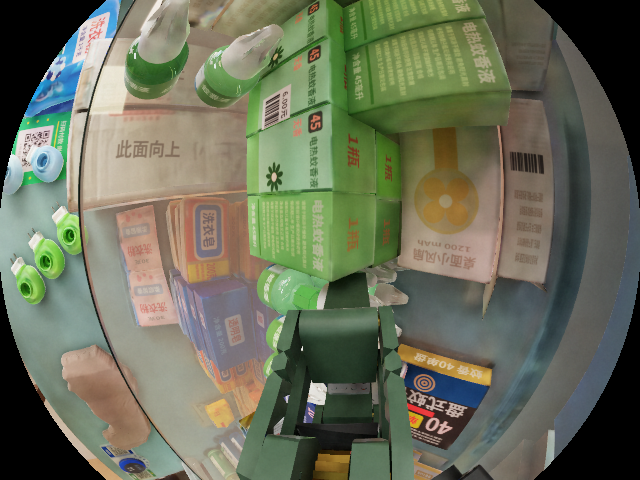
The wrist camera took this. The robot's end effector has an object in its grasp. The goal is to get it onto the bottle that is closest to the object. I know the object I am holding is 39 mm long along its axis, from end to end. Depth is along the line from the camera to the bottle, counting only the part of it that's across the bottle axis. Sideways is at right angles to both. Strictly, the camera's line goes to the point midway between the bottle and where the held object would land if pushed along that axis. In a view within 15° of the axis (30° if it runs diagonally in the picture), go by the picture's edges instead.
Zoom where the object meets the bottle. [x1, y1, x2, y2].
[280, 250, 380, 350]
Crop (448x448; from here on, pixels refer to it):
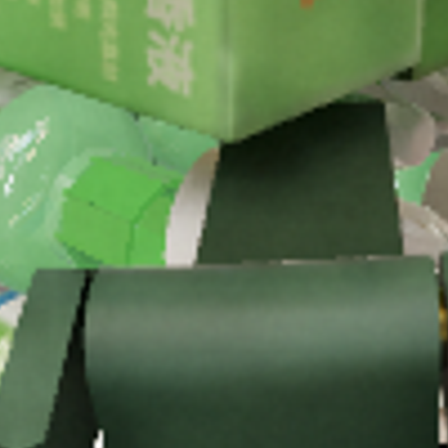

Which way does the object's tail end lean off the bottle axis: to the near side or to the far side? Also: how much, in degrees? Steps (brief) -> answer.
If it were straight, the object would be seen about 53° from end-on
It's seen about 63° from end-on
Its tail end leans 63 - 53 = 10° to the far side, so its leading end points to the near side
Final answer: 10° to the far side

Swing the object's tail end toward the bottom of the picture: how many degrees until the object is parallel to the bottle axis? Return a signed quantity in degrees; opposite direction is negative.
9

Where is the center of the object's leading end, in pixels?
[207, 229]

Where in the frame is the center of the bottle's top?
[170, 239]

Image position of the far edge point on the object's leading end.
[240, 245]

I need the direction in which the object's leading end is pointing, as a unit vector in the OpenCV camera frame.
[-0.86, -0.05, 0.51]

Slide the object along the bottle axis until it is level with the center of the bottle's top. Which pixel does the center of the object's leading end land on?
[178, 217]

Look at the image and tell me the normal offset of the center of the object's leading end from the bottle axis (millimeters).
3.9
